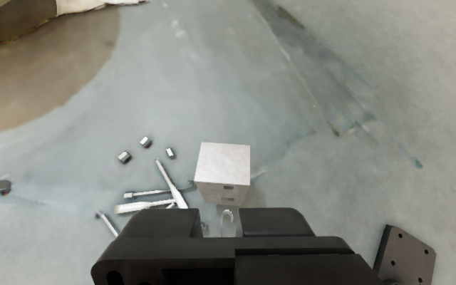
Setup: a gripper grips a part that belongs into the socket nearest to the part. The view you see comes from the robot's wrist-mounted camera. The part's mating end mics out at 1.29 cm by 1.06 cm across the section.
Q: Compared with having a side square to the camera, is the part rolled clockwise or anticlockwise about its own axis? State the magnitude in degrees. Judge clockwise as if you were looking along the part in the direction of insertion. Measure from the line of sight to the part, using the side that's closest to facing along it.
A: Unclear from this view: probably between 10.0° clockwise and 27.0° anticlockwise. A closer look or another angle would help.
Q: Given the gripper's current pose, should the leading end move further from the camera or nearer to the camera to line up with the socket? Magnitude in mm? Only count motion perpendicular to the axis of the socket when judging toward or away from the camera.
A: Unclear from this view: somewhere between 8 mm nearer and 12 mm further. I'd look again from closer, or from another side.
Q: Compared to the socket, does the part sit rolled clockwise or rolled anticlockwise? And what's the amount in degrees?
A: Unclear from this view: probably between 19.0° clockwise and 19.0° anticlockwise. I'd look again from closer, or from another side.
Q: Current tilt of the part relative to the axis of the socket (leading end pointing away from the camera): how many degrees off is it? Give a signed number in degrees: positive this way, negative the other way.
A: +10.0
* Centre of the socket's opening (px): (227, 199)
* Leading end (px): (227, 210)
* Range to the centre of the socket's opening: 18.4 cm
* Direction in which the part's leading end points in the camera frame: [-0.01, -0.73, 0.68]
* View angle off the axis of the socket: 76.9°
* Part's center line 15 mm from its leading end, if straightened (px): (225, 227)
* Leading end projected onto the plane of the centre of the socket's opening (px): (227, 198)
